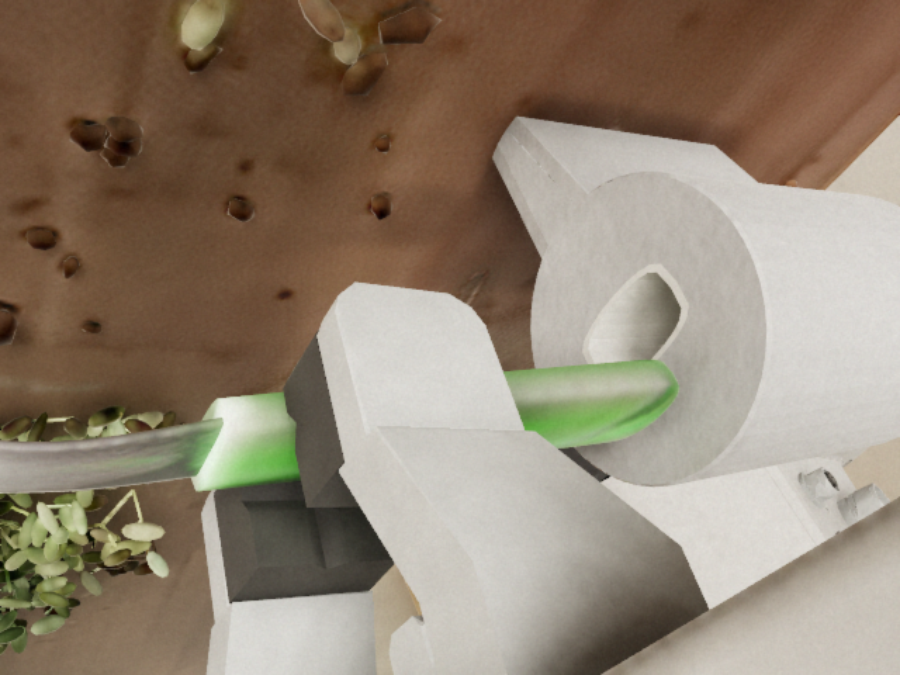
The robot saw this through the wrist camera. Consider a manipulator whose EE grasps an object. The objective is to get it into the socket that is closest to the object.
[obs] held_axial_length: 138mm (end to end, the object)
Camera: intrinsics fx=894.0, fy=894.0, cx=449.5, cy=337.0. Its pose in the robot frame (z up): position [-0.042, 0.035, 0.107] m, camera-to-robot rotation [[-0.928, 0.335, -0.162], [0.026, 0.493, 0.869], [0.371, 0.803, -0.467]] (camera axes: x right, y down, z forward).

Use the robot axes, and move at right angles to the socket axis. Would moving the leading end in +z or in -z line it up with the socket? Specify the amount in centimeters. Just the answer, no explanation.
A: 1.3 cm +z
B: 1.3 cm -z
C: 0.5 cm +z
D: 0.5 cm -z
B
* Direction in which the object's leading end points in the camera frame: [0.81, -0.02, 0.59]

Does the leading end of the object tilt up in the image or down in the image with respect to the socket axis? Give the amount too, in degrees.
0.5° down

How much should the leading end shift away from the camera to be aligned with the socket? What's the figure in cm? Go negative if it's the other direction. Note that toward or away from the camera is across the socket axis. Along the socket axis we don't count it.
0.7
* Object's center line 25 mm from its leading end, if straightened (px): [537, 411]

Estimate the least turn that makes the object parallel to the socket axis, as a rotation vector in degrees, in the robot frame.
[0, 0, 1]
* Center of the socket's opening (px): [632, 330]

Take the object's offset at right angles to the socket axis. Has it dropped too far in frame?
Yes

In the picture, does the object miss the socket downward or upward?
It misses downward in the picture.

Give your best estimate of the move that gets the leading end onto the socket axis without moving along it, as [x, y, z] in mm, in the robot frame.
[0.1, 0.1, -13.0]
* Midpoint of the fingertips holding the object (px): [323, 391]
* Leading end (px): [660, 397]

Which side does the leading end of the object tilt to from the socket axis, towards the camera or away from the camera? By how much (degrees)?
0.3° away
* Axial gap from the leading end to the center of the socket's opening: 0.3 cm

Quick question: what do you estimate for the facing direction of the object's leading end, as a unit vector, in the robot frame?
[-0.85, 0.52, 0.00]
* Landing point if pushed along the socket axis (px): [671, 396]
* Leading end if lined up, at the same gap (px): [620, 330]
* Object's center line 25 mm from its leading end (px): [538, 409]
